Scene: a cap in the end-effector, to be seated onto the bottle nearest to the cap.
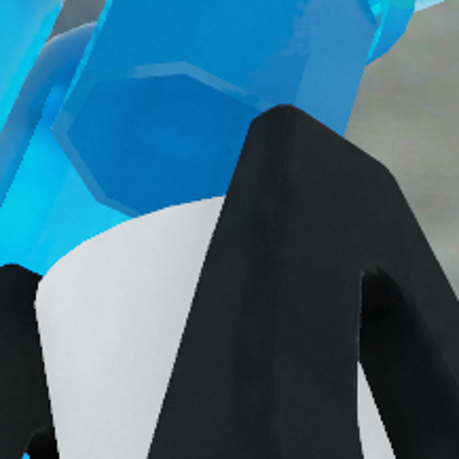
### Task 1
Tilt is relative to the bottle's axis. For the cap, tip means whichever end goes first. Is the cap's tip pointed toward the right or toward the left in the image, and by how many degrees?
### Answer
Toward the left, 28°
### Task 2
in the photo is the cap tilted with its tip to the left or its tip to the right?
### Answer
left
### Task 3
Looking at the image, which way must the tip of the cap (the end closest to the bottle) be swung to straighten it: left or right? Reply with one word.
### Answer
right
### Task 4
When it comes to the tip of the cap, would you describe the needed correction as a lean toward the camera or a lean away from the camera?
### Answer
Away
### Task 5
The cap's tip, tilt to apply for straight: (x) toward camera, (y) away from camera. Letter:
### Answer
y
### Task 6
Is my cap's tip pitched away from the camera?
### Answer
No.
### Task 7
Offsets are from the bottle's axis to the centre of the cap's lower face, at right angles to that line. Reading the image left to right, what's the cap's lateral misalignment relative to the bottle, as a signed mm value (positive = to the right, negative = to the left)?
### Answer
+5 mm
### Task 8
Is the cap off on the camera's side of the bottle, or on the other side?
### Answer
the other side
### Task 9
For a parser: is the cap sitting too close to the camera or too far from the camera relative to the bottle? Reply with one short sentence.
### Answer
It is too far from the camera.
